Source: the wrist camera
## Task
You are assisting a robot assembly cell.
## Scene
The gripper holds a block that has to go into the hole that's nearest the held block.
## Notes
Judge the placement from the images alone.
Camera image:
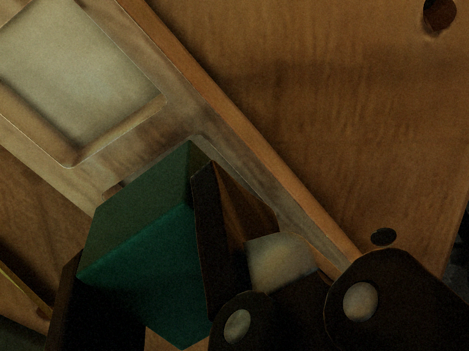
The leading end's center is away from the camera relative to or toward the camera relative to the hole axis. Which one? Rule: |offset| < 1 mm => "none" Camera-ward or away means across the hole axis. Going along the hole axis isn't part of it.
Toward

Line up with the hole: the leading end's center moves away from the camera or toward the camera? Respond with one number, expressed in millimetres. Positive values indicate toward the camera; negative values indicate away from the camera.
-14.7

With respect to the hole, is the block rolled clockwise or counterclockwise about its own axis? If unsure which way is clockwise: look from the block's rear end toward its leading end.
Counterclockwise

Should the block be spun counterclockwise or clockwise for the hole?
Clockwise

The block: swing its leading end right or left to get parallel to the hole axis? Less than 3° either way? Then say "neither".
neither

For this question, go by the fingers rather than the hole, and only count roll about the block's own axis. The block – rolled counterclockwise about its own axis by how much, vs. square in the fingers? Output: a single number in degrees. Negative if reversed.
1
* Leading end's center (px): [188, 215]
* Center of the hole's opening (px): [190, 206]
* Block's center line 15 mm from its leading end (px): [184, 257]
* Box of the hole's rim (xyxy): [97, 130, 279, 269]
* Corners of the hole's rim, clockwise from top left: [97, 195], [198, 130], [279, 217], [183, 269]
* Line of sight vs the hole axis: 41°
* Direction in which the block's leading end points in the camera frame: [-0.01, -0.57, 0.82]
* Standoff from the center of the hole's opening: 20.6 mm
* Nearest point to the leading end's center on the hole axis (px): [186, 256]
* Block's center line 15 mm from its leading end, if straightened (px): [184, 258]
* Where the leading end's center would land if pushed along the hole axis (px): [192, 167]
